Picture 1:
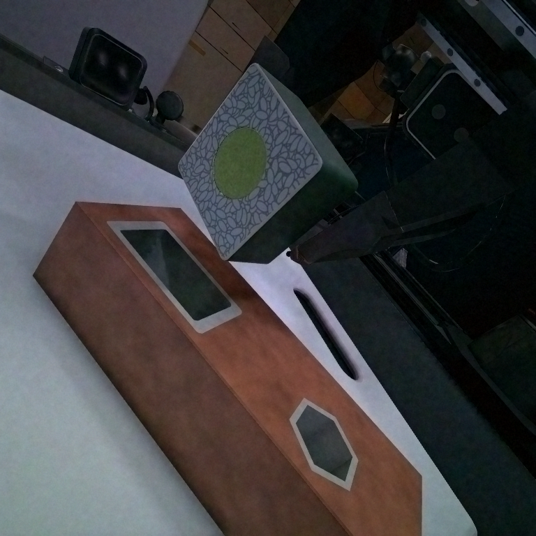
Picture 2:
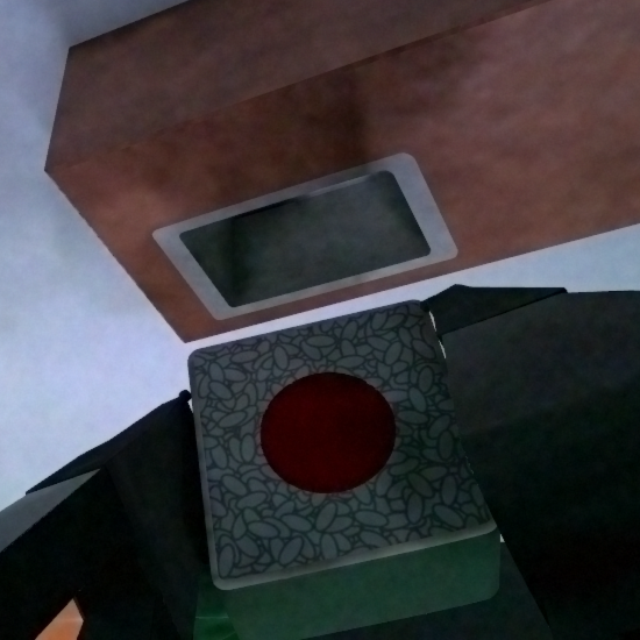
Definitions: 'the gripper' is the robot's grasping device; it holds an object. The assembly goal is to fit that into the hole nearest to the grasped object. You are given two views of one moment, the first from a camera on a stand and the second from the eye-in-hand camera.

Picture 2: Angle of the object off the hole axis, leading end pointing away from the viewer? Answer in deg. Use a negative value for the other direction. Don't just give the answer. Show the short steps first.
If it were straight, the object would be seen about 54° from end-on
It's seen about 57° from end-on
Its rear end leans 57 - 54 = 3° away from the viewer, so its leading end points toward the viewer
=> -3
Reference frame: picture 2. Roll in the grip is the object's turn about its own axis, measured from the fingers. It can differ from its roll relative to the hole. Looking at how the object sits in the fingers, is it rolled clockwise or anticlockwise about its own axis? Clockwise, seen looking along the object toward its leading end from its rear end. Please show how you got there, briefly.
Across its leading end, its midline runs from (198, 383) to (426, 332)
Square in the fingers, that would run from (208, 398) to (420, 314)
So it's rolled about 16° clockwise
=> Clockwise
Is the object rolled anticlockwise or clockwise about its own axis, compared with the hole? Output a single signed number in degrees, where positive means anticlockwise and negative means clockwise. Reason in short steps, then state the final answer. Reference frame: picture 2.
Across its leading end, its midline runs from (198, 383) to (426, 332)
Matched to the hole, that would run from (207, 397) to (421, 316)
So it's rolled about 14° clockwise
=> -14
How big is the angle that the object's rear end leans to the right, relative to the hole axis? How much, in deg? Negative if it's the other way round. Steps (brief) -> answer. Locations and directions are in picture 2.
Leading end at (311, 358)
30 mm back along its center line: (357, 540)
If it were straight, that would be at (320, 540)
The difference has a component of 36.6 px to the right
At about 7.43 px/mm, that's 36.6 / 7.43 = 4.9 mm
Its rear end leans asin(4.9 / 30) = 9° that way, so its leading end points to the left
=> 9
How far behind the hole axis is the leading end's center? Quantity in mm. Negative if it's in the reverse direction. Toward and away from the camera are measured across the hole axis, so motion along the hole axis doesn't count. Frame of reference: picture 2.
0.0
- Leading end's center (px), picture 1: (221, 216)
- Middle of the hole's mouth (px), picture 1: (178, 269)
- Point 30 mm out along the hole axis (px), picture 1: (232, 202)
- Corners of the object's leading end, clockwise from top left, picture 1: (174, 165), (220, 180), (266, 266), (222, 263)
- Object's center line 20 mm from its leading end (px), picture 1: (265, 172)
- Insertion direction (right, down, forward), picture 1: [-0.63, 0.69, 0.36]
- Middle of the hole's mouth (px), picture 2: (304, 243)
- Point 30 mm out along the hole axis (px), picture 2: (312, 390)
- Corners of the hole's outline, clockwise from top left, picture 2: (176, 233), (390, 167), (433, 254), (231, 309)
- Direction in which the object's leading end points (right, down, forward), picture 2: [-0.12, -0.70, 0.70]
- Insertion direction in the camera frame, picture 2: [0.05, -0.70, 0.71]
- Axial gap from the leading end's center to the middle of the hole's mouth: 24.1 mm
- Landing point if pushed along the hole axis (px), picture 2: (305, 243)
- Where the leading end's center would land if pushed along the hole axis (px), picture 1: (179, 270)
